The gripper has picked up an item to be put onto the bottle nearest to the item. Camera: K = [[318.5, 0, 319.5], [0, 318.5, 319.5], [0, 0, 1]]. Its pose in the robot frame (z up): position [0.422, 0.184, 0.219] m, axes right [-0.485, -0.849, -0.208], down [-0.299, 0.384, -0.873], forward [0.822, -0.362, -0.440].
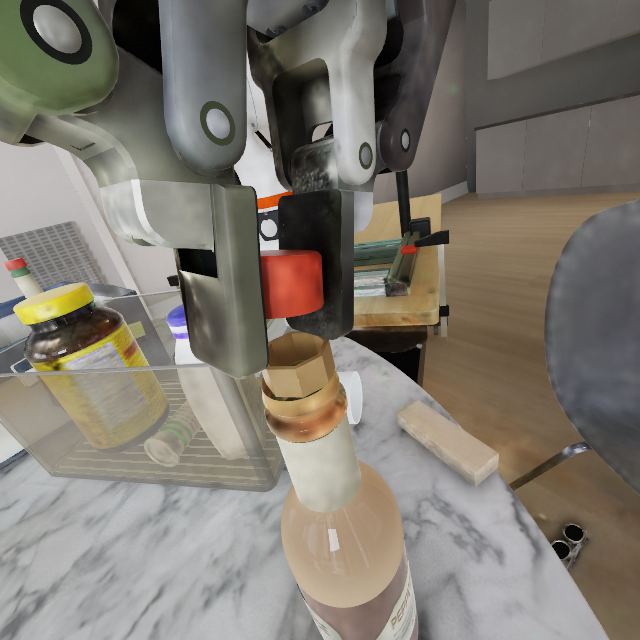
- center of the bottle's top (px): (293, 348)
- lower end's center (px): (276, 305)
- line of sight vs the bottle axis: 60°
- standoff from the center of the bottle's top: 15.8 mm
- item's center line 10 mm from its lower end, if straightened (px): (264, 268)
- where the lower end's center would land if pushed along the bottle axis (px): (291, 357)

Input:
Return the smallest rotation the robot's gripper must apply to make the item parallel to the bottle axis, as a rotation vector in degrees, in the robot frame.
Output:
[-15, -5, 0]

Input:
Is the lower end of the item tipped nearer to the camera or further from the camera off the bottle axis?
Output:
nearer

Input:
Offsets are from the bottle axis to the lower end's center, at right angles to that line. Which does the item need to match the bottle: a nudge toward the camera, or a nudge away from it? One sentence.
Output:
It needs a nudge away from the camera.

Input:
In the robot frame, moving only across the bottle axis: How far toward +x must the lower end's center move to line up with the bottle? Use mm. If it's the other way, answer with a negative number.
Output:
4.2

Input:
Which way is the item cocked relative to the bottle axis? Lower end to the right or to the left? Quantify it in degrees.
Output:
13° left

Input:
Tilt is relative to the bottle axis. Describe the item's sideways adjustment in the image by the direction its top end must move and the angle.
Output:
Left, 13°

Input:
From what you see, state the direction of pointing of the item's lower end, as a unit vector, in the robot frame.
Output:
[-0.08, 0.26, -0.96]

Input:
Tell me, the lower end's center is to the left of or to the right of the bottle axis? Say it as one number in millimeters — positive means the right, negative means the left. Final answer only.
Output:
-1.1
